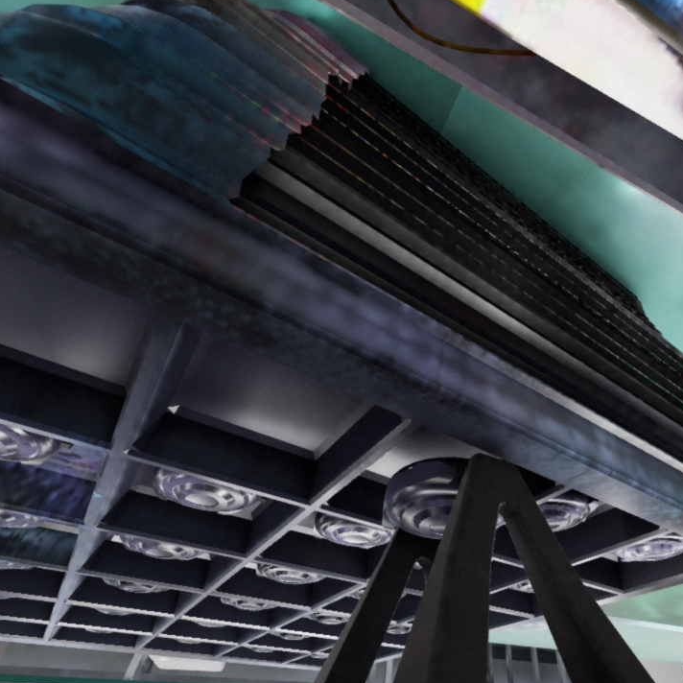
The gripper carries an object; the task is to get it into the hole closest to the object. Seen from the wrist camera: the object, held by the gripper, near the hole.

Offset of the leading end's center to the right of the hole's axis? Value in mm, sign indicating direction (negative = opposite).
4
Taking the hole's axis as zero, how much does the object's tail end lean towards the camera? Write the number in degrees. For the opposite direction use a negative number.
1
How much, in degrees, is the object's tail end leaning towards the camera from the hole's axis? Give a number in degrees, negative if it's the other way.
1
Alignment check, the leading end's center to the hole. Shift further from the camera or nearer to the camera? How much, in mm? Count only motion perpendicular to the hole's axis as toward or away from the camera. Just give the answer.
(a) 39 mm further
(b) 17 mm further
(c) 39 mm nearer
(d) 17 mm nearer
b
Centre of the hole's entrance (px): (437, 497)
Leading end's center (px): (449, 486)
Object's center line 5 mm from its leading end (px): (449, 502)
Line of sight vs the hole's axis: 66°
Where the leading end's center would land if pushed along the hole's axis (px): (449, 475)
